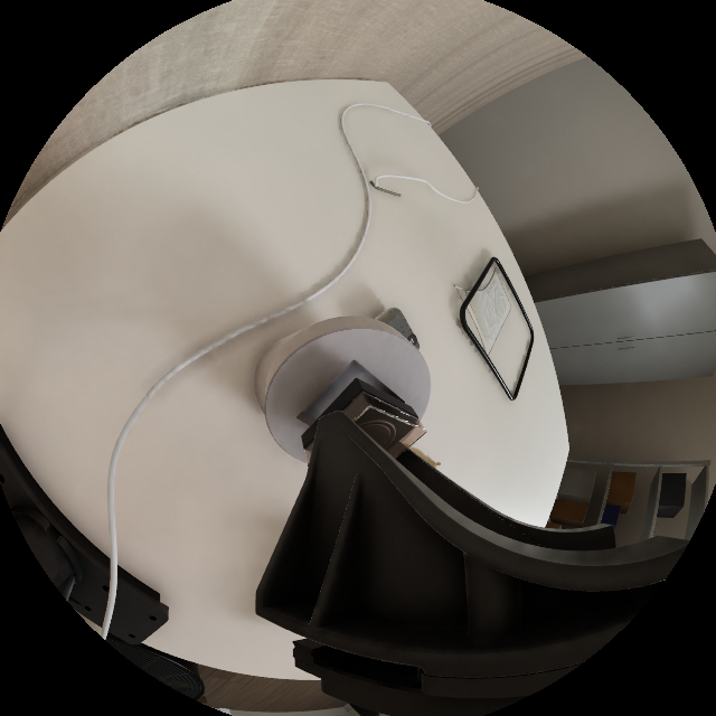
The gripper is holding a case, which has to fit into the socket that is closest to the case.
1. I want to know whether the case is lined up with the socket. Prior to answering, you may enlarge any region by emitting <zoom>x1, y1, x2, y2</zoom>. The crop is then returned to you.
<zoom>240, 300, 430, 490</zoom>
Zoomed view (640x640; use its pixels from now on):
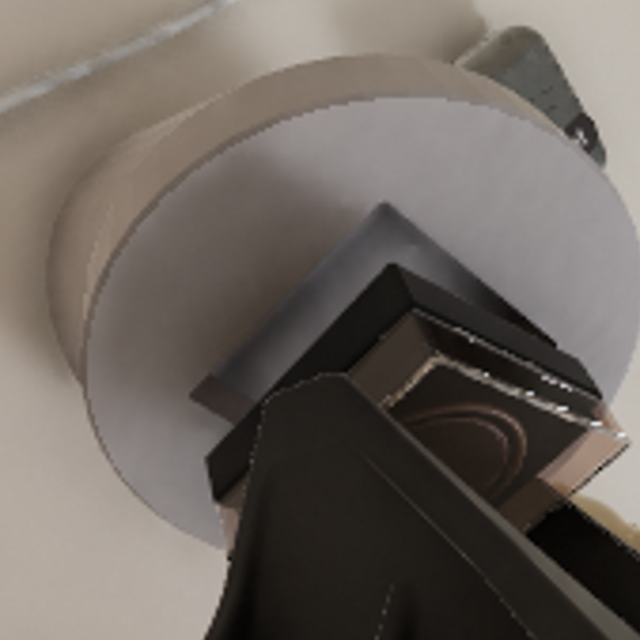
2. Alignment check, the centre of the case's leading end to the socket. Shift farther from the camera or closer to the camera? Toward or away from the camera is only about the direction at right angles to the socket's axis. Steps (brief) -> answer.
Leading end at (398, 409), socket at (382, 372)
Gap along the axis ≈ 11.2 mm
Pushed straight in, it lands at (380, 364)
Its miss has a component of 8.6 px closer to the camera
Scale that way ≈ 4.9 px/mm
Offset = 8.6 / 4.9 = 1.8 mm
So: Farther
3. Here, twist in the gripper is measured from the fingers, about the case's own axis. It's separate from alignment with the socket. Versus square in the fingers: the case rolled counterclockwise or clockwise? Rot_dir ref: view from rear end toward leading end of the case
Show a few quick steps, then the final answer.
Across its leading end, its midline runs from (312, 491) to (496, 313)
Square in the fingers, that would run from (301, 487) to (506, 319)
So it's rolled about 6° counterclockwise
So: Counterclockwise
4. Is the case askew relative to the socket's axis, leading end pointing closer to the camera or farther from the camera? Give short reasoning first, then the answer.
If it were straight, the case would be seen about 43° from end-on
It's seen about 52° from end-on
Its rear end leans 52 - 43 = 9° farther from the camera, so its leading end points closer to the camera
So: Closer
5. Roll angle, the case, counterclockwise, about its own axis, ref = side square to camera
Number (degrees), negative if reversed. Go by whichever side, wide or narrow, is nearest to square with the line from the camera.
+33
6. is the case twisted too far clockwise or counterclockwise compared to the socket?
counterclockwise
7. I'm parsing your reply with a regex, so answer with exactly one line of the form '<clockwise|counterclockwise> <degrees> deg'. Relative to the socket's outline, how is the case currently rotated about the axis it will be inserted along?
counterclockwise 6 deg
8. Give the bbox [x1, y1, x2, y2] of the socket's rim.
[186, 198, 560, 506]
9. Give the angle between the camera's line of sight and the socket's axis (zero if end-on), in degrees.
40 deg
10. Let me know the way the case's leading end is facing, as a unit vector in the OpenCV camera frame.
[-0.30, -0.55, 0.78]
